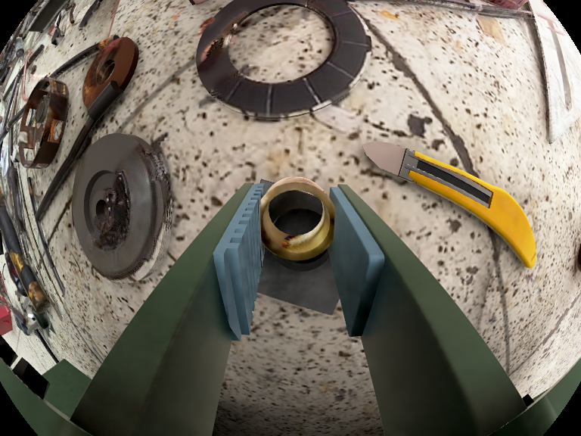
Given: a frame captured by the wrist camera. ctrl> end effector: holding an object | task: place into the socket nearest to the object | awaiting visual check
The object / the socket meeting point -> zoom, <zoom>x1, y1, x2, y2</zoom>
<zoom>180, 110, 420, 350</zoom>
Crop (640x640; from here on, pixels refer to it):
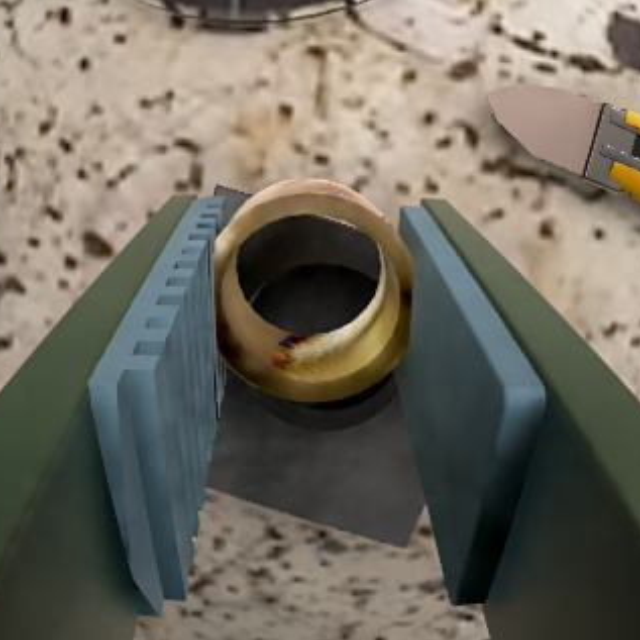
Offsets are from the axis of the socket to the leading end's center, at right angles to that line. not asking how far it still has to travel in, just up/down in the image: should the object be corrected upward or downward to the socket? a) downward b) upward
a
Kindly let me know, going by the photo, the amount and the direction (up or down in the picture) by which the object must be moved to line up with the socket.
Down, 14 mm
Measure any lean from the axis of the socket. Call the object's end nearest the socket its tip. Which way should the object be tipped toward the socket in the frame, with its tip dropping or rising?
dropping
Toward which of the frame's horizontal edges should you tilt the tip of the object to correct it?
Toward the bottom edge
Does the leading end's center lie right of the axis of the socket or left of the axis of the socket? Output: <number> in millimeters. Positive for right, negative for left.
-2
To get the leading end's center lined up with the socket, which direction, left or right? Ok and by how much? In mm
right, 2 mm
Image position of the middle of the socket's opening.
[322, 350]
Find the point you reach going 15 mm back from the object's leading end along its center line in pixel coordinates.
[310, 296]
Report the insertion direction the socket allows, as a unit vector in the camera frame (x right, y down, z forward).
[0.09, -0.13, 0.99]
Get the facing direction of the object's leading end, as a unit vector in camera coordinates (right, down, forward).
[0.01, -0.26, 0.97]
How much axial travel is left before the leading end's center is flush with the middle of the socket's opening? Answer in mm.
Hard to tell from nearly end-on: probably 0 to 9 mm. A side view would settle it.
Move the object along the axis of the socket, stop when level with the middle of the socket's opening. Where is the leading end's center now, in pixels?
[311, 263]
